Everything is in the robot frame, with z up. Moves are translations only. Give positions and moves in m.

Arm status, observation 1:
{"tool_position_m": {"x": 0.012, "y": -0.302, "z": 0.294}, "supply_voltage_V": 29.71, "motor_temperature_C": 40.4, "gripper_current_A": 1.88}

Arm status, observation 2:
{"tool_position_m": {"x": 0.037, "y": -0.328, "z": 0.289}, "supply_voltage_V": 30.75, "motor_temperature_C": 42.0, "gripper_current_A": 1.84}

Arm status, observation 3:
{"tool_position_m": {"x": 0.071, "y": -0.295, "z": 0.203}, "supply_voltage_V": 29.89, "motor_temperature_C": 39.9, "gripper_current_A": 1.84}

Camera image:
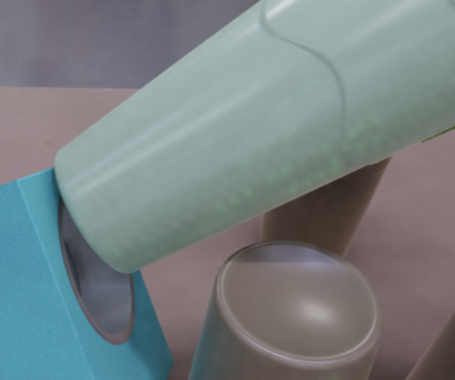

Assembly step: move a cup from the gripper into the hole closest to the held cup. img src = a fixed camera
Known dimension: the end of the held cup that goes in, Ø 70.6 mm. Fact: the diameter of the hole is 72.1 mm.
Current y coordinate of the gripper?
-0.295
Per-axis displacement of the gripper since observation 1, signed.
{"x": 0.059, "y": 0.007, "z": -0.091}
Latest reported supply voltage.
29.89 V
